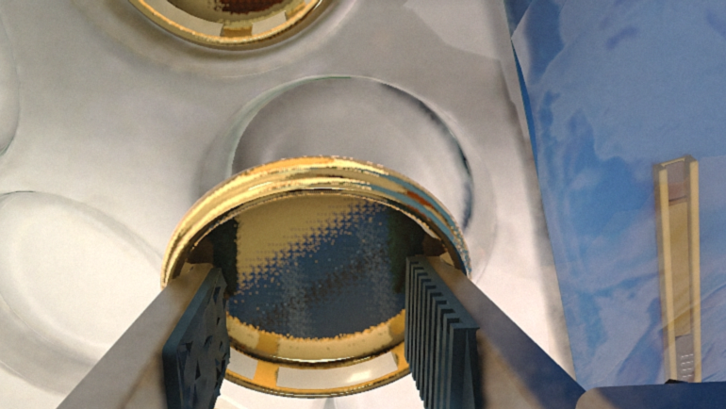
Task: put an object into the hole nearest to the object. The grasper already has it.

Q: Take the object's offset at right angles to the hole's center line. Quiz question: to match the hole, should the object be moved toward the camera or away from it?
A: Away from it
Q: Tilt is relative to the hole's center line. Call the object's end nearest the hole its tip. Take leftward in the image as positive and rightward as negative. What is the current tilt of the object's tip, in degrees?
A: 8.5°
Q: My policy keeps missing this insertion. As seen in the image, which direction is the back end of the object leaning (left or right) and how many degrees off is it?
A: Right, 8.5 degrees
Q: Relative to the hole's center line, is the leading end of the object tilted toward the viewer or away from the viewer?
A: Toward
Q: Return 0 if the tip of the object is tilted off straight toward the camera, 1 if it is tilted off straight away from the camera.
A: 0
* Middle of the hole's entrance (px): [345, 230]
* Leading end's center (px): [318, 278]
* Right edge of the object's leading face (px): [455, 285]
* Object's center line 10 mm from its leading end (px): [320, 310]
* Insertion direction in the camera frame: [0.05, -0.54, 0.84]
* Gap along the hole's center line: 32.9 mm
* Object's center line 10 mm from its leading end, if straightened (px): [314, 304]
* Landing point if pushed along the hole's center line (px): [330, 213]
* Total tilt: 12.0°
